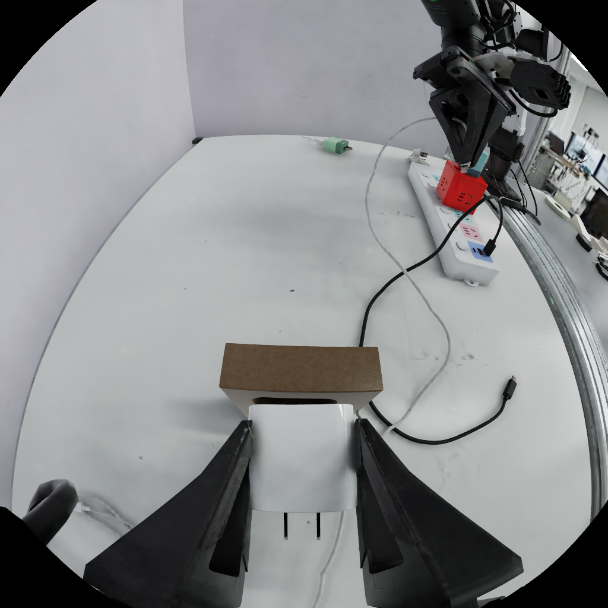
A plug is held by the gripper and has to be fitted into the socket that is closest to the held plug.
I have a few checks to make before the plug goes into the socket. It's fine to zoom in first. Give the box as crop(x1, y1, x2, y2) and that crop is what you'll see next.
crop(120, 288, 440, 608)
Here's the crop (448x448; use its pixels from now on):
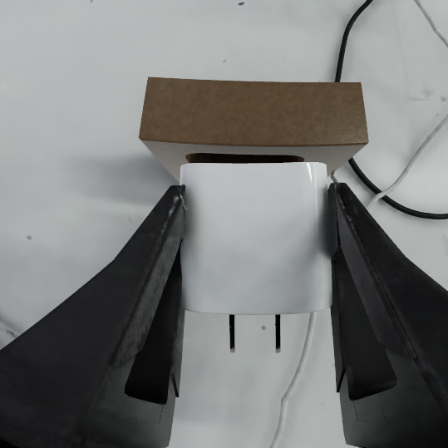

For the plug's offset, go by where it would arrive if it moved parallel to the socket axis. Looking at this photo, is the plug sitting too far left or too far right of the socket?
It's sitting too far right.

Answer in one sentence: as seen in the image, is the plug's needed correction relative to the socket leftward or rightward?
Its needed correction is leftward.

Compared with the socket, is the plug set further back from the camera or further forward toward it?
Further forward

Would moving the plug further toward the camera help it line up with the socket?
No

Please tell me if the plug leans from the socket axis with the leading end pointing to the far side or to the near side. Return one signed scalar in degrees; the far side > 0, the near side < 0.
-3

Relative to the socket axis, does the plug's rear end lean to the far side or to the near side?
far side

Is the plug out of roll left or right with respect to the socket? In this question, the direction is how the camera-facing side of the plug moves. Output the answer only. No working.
left

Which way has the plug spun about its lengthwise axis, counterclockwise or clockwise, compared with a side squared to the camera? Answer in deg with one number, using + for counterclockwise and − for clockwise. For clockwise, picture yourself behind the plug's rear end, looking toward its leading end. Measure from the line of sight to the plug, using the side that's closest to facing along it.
2

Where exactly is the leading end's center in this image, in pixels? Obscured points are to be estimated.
[253, 170]

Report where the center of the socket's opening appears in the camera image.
[244, 163]

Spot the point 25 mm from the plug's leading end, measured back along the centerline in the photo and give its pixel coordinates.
[254, 250]

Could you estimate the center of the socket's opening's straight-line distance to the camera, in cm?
13.6 cm

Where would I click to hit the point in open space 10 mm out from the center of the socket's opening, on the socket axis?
[244, 189]

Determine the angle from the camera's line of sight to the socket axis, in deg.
77

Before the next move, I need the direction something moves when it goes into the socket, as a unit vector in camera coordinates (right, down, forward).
[0.01, -0.81, 0.58]

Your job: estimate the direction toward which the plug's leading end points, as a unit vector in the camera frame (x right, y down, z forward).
[-0.01, -0.85, 0.53]

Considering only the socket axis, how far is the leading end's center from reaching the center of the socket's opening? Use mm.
8 mm

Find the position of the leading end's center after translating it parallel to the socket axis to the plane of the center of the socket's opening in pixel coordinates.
[254, 146]
